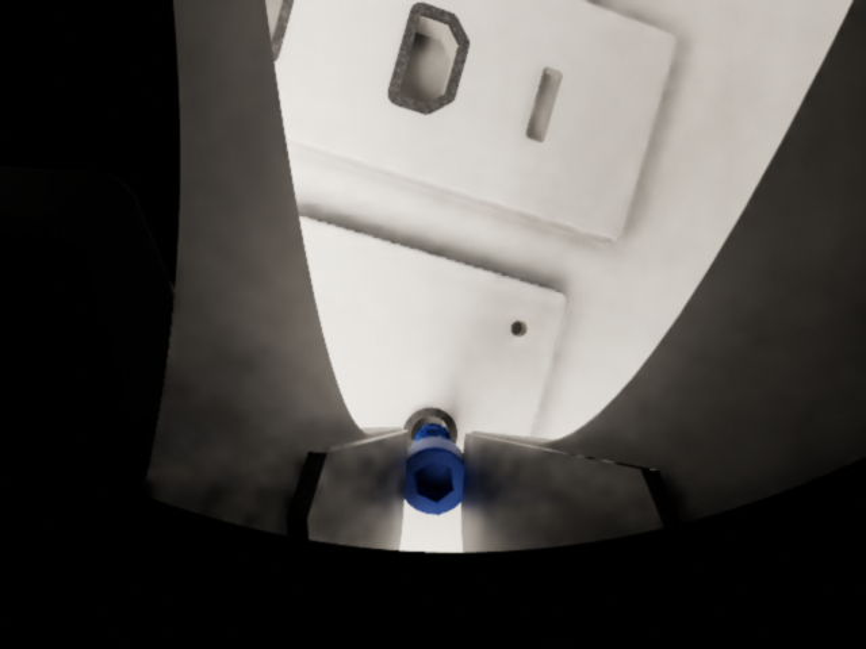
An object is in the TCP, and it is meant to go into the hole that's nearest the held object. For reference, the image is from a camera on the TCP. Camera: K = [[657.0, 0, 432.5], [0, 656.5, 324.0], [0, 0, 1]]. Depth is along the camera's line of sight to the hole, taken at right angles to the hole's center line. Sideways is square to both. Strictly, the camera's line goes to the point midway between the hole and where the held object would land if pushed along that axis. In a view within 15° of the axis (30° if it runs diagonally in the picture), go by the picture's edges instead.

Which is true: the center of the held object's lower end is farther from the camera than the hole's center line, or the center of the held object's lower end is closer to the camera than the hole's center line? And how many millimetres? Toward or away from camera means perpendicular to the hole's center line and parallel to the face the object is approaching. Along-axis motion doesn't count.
0.5 mm farther

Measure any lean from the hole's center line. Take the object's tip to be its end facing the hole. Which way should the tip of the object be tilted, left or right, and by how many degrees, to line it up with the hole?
Left, 8 degrees

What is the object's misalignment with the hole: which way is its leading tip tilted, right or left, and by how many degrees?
Right, 8 degrees

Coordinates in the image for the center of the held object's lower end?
(432, 440)

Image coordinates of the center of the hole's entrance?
(430, 435)

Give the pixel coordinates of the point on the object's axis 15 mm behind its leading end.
(433, 460)

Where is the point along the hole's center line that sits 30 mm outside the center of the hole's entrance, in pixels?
(452, 472)

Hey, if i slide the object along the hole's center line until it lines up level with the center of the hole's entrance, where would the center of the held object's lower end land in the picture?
(430, 437)
